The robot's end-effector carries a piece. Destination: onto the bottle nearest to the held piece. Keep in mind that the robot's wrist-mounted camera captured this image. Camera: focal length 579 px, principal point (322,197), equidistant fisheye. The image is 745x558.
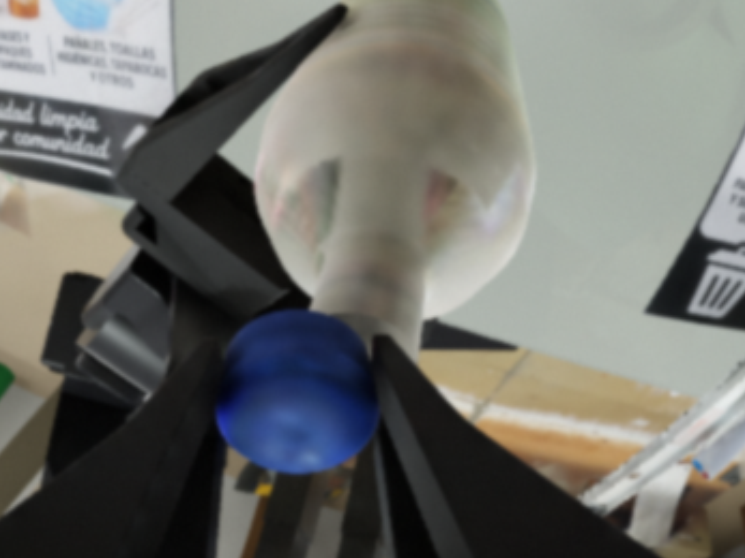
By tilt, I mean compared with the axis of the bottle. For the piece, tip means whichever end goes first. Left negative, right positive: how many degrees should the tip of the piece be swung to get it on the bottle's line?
11°
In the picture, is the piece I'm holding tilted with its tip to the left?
Yes
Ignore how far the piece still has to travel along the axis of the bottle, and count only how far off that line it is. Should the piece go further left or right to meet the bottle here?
right
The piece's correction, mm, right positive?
10.6 mm
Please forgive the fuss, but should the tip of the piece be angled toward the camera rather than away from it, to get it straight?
Yes
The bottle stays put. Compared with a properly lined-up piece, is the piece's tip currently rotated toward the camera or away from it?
The tip is rotated 20° away from the camera.
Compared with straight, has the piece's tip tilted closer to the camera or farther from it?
Farther from the camera.
